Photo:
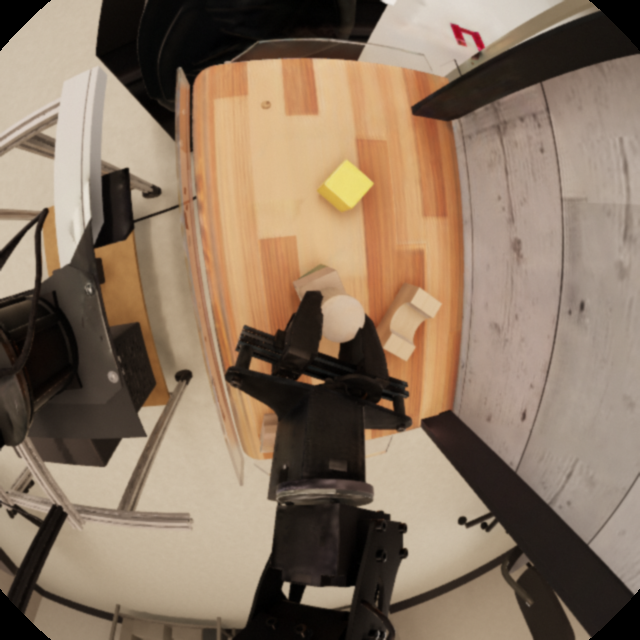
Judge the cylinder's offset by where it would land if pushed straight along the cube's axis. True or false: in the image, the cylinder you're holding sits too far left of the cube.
False

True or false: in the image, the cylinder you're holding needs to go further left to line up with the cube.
True

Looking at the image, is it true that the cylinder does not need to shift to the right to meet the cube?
Yes

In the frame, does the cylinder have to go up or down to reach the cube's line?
It has to go up in the frame.
